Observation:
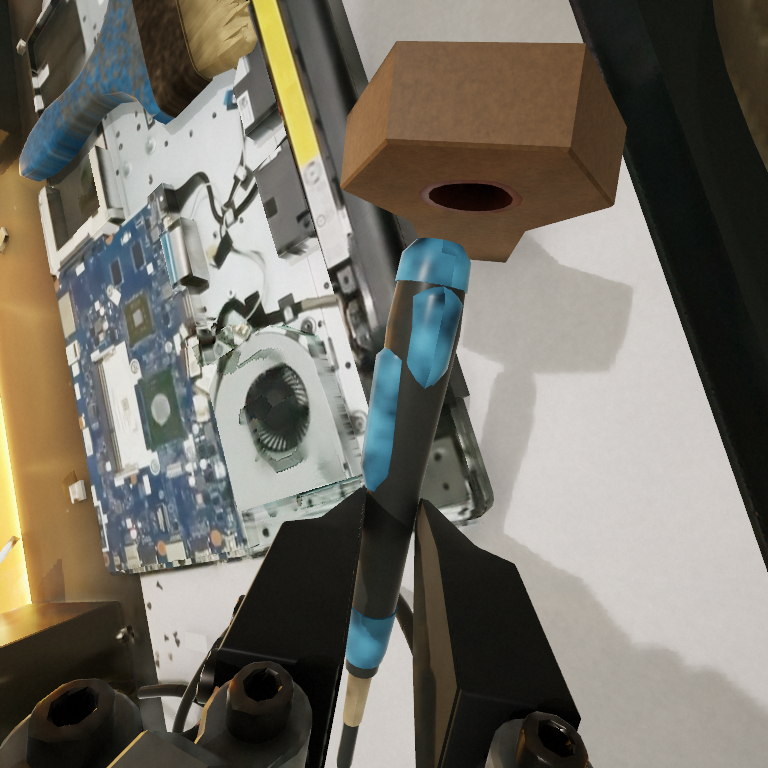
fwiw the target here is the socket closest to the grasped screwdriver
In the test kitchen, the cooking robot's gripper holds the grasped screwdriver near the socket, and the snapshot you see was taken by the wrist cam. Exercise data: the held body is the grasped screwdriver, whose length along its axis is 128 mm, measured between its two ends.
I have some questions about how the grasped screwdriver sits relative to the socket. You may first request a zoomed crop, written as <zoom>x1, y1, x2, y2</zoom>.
<zoom>210, 60, 620, 470</zoom>
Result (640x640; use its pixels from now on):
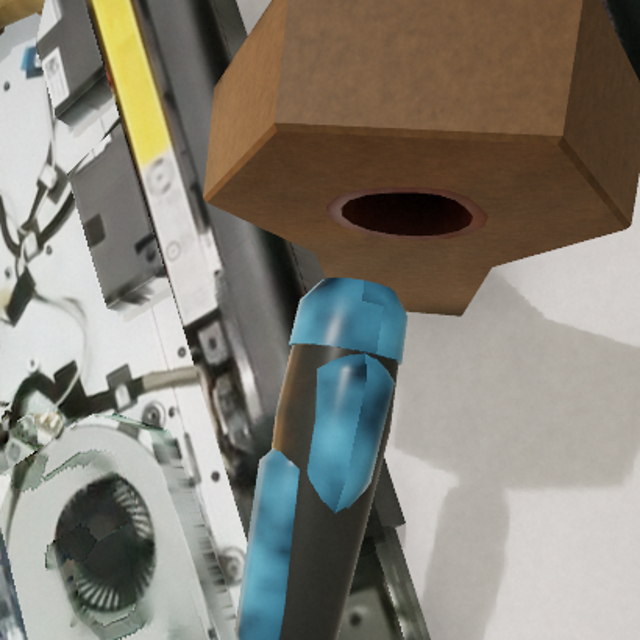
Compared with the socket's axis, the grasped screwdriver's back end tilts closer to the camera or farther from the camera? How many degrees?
1° farther
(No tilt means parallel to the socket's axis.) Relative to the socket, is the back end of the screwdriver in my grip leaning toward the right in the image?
No
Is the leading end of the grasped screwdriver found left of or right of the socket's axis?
Left
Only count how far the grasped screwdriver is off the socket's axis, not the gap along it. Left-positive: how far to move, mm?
-5.2 mm
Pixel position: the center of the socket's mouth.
(406, 215)
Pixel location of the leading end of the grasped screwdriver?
(358, 287)
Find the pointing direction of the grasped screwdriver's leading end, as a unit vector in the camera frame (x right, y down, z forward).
[0.17, -0.98, -0.12]
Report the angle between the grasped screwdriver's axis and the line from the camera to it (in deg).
79
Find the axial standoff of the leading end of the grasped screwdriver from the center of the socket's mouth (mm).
9.8
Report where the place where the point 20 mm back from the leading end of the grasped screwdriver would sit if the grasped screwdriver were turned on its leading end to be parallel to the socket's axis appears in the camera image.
(339, 436)
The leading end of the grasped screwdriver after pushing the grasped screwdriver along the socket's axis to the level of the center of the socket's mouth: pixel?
(367, 211)
